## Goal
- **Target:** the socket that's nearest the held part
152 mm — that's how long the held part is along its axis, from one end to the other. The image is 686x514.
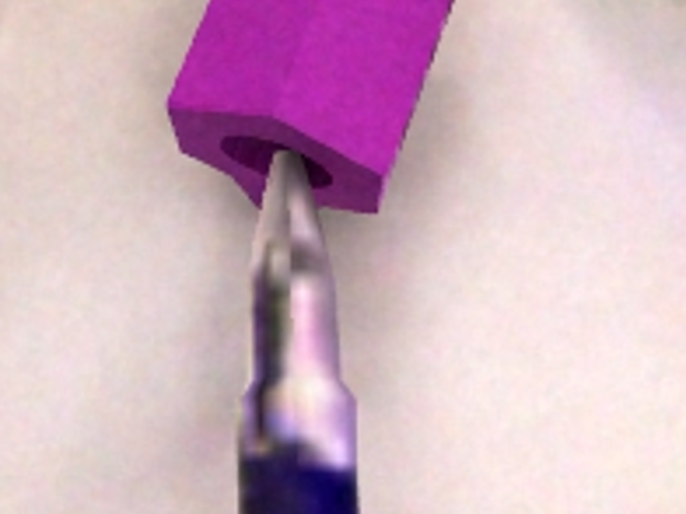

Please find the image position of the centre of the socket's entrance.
[275, 162]
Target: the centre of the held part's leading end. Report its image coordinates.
[286, 154]
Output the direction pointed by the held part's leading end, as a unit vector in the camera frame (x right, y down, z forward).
[-0.04, -1.00, 0.03]
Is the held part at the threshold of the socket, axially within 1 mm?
yes
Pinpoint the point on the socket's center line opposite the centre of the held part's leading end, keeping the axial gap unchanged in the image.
[273, 169]
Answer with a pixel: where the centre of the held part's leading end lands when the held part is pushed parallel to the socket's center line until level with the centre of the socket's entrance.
[289, 147]
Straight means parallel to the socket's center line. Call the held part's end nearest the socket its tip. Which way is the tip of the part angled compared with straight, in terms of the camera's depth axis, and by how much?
Away from the camera, 4°
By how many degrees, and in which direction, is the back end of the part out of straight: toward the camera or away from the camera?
4°, toward the camera
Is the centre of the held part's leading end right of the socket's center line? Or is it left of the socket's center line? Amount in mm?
0.8 mm right
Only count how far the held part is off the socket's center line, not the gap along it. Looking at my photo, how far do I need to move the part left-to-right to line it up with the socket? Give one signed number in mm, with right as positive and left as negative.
-0.8 mm
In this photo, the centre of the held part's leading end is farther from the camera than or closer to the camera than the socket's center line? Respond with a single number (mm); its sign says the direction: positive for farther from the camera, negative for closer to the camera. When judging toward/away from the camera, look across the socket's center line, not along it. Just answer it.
-6.6
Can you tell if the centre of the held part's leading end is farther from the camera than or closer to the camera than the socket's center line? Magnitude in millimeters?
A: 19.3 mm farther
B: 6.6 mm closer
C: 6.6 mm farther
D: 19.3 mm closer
B
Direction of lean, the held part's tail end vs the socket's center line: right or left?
right
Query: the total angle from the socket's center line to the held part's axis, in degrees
22
